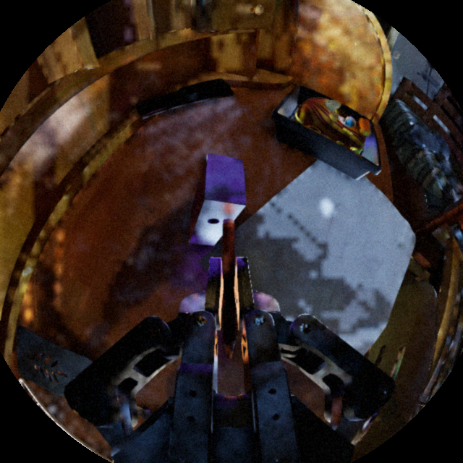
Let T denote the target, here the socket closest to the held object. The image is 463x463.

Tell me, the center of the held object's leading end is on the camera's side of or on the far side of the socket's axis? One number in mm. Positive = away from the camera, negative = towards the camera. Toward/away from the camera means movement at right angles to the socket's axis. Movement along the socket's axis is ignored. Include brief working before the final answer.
Leading end at [228, 220], socket at [213, 221]
Gap along the axis ≈ 2.2 mm
Pushed straight in, it lands at [228, 217]
Its miss has a component of 3.6 px towards the camera
Scale that way ≈ 0.62 px/mm
Offset = 3.6 / 0.62 = 5.8 mm
So: -5.8
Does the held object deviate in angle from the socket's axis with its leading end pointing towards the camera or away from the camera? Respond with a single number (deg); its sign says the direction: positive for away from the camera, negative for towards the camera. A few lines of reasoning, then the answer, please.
If it were straight, the held object would be seen about 64° from end-on
It's seen about 68° from end-on
Its tail end leans 68 - 64 = 4° away from the camera, so its leading end points towards the camera
So: -4
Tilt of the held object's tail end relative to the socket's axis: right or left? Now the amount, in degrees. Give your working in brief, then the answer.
Leading end at [228, 220]
50 mm back along its center line: [228, 295]
If it were straight, that would be at [230, 295]
The difference has a component of 1.0 px left
At about 1.63 px/mm, that's 1.0 / 1.63 = 0.6 mm
Its tail end leans asin(0.6 / 50) = 1° that way, so its leading end points right
So: 1 degree left
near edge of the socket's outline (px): [213, 218]
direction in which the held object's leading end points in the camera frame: [-0.01, -0.95, 0.32]
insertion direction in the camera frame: [-0.03, -0.93, 0.38]
